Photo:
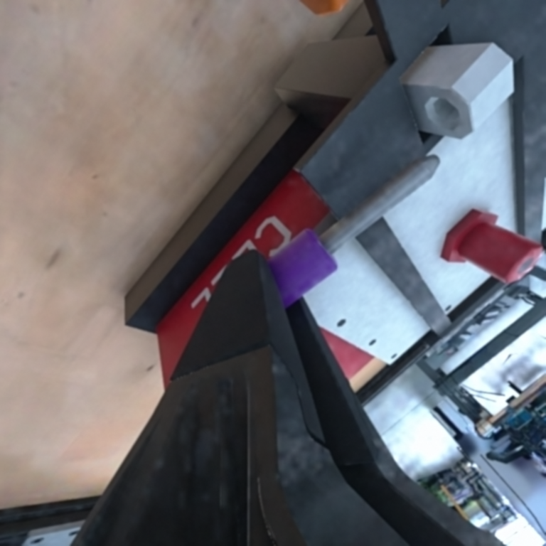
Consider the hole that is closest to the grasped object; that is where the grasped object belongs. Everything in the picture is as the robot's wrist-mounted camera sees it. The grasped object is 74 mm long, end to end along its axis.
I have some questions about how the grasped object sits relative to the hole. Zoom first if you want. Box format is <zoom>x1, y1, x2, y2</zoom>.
<zoom>256, 30, 546, 320</zoom>
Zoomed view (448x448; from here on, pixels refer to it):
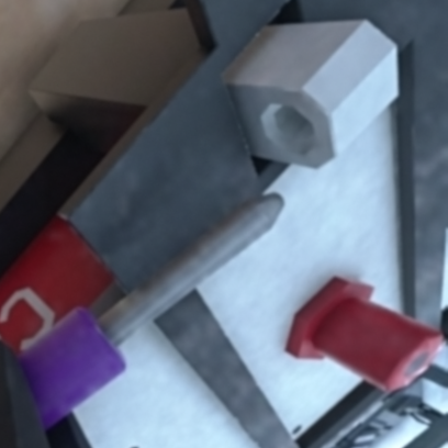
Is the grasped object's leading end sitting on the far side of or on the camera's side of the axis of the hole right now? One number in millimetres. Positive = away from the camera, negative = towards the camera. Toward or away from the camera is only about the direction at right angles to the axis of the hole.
-5.3
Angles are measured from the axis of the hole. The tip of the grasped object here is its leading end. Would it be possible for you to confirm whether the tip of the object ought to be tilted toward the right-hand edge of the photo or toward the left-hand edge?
It ought to be tilted toward the left-hand edge.
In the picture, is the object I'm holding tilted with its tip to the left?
No
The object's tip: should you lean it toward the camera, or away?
away
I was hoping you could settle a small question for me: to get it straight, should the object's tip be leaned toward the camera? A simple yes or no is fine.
No
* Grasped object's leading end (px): (279, 197)
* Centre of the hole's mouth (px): (288, 130)
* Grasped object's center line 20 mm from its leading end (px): (172, 282)
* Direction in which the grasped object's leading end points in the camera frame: [0.75, -0.60, -0.29]
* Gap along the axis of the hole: 10.9 mm
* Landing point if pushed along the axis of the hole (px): (336, 140)
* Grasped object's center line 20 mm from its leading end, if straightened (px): (185, 293)
